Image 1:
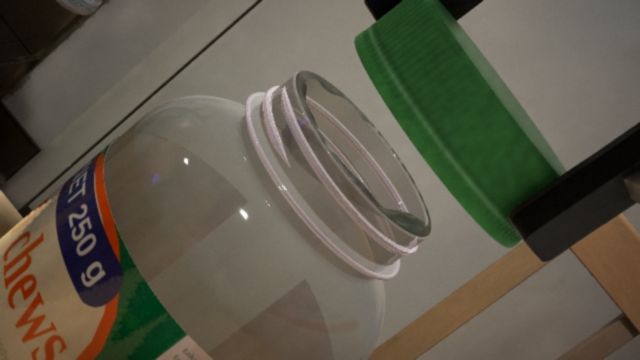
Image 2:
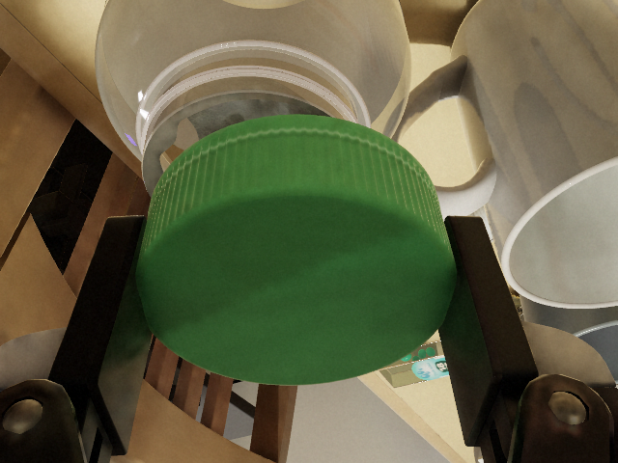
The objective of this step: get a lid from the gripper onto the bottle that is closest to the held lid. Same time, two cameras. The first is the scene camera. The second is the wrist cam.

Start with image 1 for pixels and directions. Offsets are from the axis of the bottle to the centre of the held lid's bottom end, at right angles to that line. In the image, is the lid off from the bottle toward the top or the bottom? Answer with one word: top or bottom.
bottom

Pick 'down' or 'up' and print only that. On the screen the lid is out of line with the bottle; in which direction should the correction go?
up

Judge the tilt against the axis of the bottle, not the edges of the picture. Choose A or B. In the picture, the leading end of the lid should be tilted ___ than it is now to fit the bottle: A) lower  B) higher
A

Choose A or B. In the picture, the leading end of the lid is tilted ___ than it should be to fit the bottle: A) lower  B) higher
B

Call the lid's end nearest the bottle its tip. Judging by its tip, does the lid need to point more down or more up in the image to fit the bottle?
down

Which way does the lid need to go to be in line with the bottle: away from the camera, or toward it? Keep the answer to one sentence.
It needs to go away from the camera.

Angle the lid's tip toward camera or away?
away
